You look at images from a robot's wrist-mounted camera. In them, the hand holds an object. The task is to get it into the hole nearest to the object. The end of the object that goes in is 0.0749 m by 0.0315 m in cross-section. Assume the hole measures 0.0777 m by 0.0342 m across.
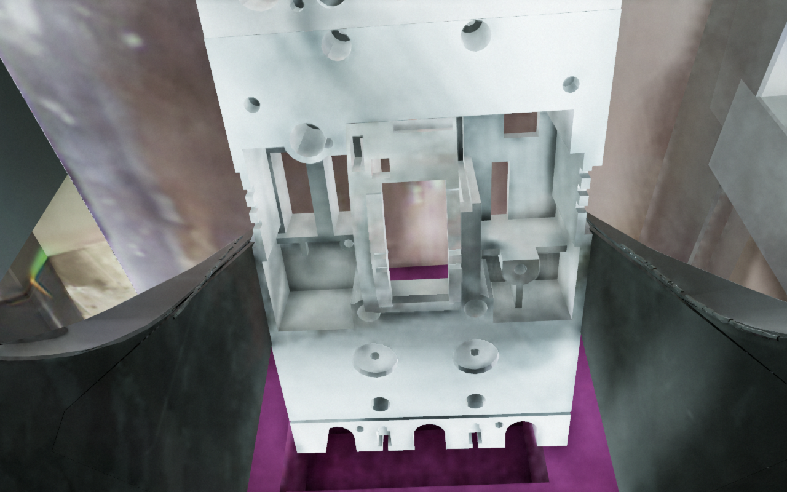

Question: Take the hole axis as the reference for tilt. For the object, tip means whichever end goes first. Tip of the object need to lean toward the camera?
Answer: No
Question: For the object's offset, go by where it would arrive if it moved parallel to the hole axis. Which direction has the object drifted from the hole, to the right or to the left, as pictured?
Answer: It has drifted to the right.
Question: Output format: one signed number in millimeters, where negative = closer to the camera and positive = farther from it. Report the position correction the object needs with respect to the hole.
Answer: -2.7
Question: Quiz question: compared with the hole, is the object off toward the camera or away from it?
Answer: Away from it
